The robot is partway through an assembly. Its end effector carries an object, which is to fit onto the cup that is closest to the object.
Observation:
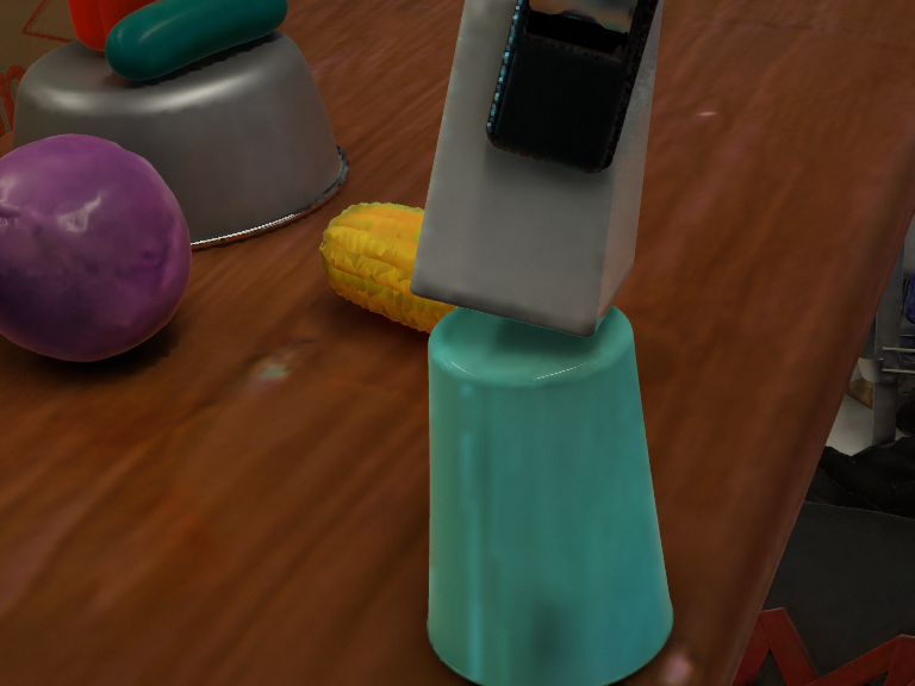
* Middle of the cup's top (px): (529, 328)
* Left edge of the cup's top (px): (428, 335)
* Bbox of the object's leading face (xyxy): [406, 233, 633, 342]
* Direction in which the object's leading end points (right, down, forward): [-0.12, 0.89, 0.44]
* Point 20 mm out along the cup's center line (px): (522, 229)
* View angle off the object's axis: 66 degrees
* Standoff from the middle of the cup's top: 6.5 mm
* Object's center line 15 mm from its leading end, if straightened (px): (518, 210)
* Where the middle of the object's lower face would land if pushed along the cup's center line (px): (526, 315)

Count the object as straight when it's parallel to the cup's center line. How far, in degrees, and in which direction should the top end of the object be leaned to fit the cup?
12° to the left

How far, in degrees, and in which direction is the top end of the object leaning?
12° to the right

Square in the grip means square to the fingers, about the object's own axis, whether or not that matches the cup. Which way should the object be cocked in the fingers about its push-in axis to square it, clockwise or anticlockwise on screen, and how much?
anticlockwise, 8°

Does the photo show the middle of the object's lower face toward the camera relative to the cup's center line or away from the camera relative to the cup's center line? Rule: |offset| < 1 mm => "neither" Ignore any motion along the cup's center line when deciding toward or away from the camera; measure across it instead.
Away

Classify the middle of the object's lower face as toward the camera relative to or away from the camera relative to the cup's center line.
Away

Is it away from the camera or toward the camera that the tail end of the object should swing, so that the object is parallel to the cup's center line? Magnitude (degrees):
1 degree toward

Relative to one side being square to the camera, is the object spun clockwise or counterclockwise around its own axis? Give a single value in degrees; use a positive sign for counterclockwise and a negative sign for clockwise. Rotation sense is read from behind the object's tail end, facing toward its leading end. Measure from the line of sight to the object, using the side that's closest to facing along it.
-12
